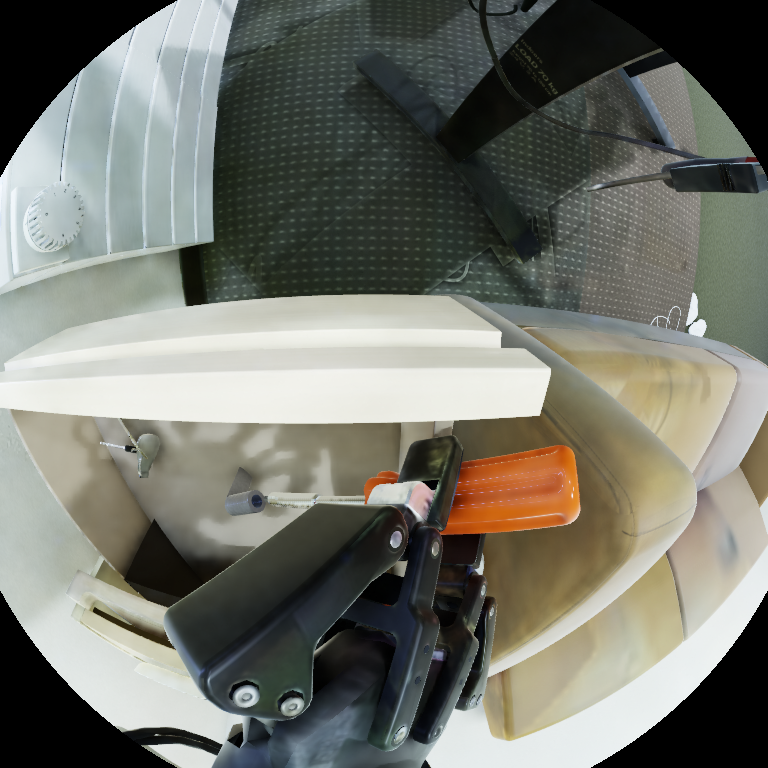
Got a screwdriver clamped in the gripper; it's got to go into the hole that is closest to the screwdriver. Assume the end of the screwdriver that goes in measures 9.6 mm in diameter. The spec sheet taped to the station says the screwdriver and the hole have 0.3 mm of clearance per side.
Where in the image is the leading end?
[263, 498]
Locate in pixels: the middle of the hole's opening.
[256, 501]
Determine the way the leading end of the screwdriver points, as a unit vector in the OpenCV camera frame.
[-0.80, 0.24, 0.55]
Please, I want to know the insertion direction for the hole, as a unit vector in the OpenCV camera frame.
[-0.86, 0.36, 0.37]
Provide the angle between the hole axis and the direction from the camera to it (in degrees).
38°
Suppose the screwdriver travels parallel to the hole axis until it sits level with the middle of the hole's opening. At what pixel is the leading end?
[252, 500]
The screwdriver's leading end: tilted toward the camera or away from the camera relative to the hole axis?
Away
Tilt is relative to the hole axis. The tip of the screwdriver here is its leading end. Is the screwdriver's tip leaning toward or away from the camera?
It's leaning away from the camera.
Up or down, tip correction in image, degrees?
Down 8°
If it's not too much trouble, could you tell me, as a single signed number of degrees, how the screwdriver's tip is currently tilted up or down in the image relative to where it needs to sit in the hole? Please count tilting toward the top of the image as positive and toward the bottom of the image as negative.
+8°
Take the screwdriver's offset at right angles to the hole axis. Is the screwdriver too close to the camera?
Yes.
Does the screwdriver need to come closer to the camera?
No.
